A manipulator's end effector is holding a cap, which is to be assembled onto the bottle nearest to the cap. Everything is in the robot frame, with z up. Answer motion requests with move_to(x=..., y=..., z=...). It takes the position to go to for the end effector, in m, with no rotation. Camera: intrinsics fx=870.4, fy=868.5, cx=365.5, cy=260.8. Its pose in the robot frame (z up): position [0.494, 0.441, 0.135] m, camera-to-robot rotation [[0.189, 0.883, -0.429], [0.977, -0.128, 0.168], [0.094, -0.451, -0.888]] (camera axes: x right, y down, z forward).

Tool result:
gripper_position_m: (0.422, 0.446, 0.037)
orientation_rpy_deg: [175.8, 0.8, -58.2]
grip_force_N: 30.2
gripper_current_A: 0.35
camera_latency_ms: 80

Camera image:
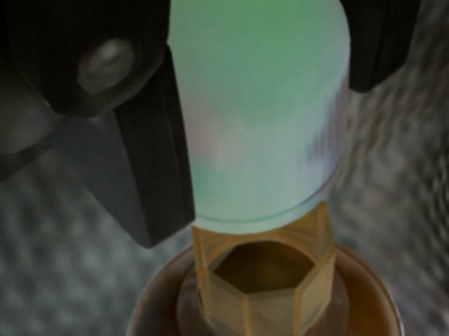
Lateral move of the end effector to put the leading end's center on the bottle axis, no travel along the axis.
move_to(x=0.422, y=0.449, z=0.037)
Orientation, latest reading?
[175.8, 0.8, -58.2]
